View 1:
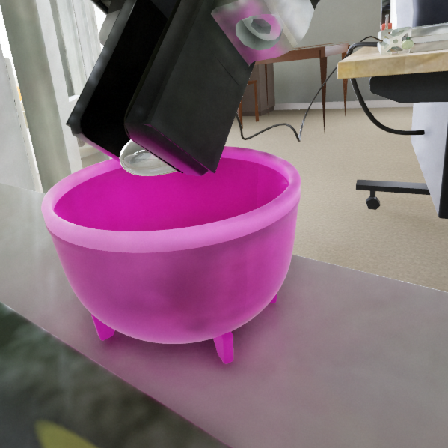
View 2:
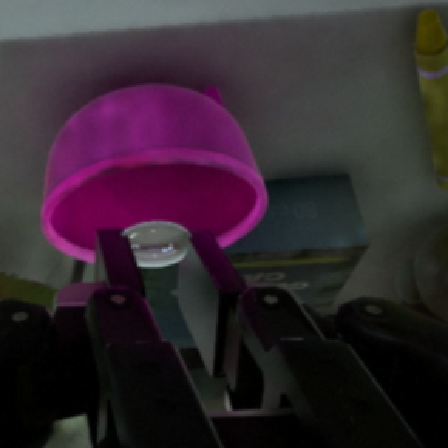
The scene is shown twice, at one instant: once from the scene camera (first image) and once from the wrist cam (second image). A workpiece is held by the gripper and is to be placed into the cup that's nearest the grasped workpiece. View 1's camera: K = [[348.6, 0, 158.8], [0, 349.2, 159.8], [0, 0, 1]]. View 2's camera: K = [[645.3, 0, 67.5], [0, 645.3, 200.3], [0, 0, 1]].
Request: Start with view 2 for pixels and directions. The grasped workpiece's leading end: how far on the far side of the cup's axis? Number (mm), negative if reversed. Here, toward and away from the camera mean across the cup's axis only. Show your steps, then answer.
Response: View 2: leading end at (153, 233), cup at (153, 220)
View 1: leading end at (163, 164), cup at (168, 177)
Let g be the gap along the axis, d the offset away from view 2's camera, and s the offset to the right in view 2
s ≈ -0.5 mm
In view 2 it looks 3.2 mm out along the axis: 0.89 g + 0.46 d = 3.2
In view 1 it looks 3.1 mm out along the axis: 0.95 g - 0.25 d - 0.18 s = 3.1
Solving: g = 3.3 mm, d = 0.5 mm
Final answer: 0.5
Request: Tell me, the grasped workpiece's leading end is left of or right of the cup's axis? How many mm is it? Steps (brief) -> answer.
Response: Leading end at (153, 233), cup at (153, 220)
Gap along the axis ≈ 3.3 mm
Pushed straight in, it lands at (151, 221)
Its miss has a component of 1.8 px left
Scale that way ≈ 3.83 px/mm
Offset = 1.8 / 3.83 = 0.5 mm
Final answer: left, 0.5 mm
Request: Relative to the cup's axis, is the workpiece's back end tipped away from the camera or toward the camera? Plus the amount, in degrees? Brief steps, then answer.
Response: Leading end at (153, 233)
10 mm back along its center line: (156, 269)
If it were straight, that would be at (157, 268)
The difference has a component of 0.9 px away from the camera
At about 1.56 px/mm, that's 0.9 / 1.56 = 0.6 mm
Its back end leans asin(0.6 / 10) = 3° that way, so its leading end points toward the camera
Final answer: away, 3 degrees
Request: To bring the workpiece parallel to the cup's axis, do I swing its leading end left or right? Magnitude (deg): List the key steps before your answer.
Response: Leading end at (153, 233)
10 mm back along its center line: (156, 269)
If it were straight, that would be at (157, 268)
The difference has a component of 1.0 px left
At about 3.97 px/mm, that's 1.0 / 3.97 = 0.3 mm
Its back end leans asin(0.3 / 10) = 2° that way, so its leading end points right
Final answer: left, 2 degrees
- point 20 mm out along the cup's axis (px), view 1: (156, 92)
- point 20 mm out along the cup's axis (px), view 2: (161, 292)
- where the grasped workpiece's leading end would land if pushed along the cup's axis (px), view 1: (165, 177)
